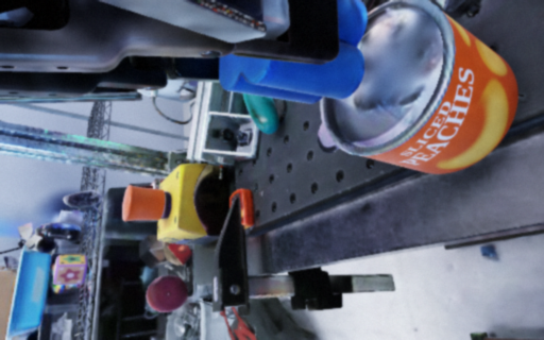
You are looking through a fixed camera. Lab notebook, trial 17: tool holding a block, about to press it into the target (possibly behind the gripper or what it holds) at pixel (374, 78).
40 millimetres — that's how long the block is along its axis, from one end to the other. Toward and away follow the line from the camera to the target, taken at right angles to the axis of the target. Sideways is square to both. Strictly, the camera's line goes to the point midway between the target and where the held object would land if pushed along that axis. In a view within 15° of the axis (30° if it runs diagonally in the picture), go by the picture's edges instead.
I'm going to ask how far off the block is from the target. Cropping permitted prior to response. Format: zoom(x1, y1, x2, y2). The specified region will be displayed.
zoom(290, 0, 530, 240)
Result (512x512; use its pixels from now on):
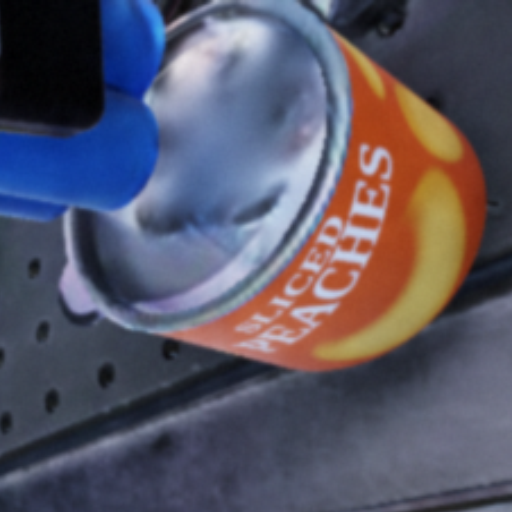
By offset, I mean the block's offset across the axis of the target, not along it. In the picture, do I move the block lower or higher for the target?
Move it lower in the picture.
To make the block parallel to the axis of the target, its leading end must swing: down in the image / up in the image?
down
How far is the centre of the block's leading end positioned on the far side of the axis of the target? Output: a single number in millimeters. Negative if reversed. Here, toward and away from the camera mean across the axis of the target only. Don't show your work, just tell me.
8.9
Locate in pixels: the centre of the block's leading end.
(84, 117)
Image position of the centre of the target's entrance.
(179, 167)
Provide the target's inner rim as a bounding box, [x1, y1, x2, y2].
[74, 15, 326, 313]
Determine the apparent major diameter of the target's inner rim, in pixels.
323
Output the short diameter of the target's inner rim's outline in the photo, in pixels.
218
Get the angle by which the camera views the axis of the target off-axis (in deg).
44.3
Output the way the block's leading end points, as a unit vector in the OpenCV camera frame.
[0.82, 0.00, 0.57]
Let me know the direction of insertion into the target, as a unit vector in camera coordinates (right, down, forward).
[0.81, 0.14, 0.56]
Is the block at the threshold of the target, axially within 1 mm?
no
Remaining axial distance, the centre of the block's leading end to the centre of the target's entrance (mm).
19.1 mm
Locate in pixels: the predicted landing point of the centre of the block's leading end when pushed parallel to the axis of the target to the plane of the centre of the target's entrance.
(152, 149)
